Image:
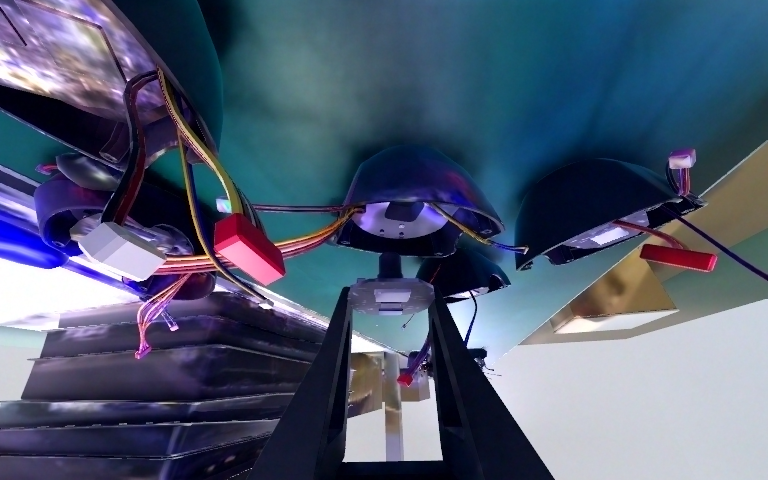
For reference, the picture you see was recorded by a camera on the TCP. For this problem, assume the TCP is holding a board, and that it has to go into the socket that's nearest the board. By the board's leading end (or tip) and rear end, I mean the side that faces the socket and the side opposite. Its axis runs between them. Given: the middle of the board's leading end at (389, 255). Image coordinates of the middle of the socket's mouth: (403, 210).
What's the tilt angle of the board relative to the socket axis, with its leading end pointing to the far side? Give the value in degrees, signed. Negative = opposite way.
-3.1
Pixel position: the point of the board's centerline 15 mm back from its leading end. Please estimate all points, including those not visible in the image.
(390, 282)
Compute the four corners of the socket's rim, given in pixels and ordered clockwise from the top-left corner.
(392, 196), (427, 202), (413, 223), (382, 218)
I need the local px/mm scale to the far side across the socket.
1.0
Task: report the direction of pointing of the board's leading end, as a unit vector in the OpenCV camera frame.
[-0.01, -0.88, 0.47]
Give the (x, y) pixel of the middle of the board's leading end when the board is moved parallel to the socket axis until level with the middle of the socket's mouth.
(388, 211)
